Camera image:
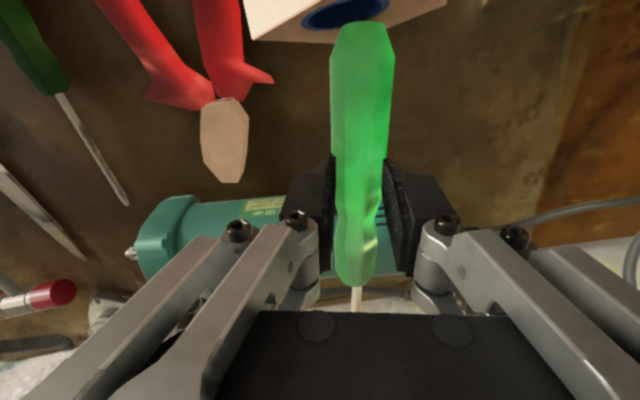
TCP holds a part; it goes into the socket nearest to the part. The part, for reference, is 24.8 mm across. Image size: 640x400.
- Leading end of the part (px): (363, 26)
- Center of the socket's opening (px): (344, 15)
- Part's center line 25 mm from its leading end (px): (360, 97)
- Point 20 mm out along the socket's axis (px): (353, 75)
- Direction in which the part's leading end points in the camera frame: [0.00, -0.95, -0.30]
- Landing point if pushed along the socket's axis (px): (361, 18)
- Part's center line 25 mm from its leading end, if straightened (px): (372, 95)

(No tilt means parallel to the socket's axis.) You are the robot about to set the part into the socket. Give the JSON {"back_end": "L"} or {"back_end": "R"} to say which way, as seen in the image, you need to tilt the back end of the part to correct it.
{"back_end": "R"}

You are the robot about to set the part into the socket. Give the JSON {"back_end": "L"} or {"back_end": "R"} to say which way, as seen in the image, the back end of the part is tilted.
{"back_end": "L"}

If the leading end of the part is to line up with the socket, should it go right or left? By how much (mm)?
6.0 mm left

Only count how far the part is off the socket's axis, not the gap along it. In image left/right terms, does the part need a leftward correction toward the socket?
Yes

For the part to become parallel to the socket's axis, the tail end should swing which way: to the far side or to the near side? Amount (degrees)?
0°

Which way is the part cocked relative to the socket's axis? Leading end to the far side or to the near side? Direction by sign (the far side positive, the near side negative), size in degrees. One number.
0

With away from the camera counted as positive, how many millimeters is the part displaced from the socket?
8.5 mm

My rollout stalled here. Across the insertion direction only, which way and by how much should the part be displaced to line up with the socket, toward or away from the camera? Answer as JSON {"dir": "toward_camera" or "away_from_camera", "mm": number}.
{"dir": "toward_camera", "mm": 8.5}
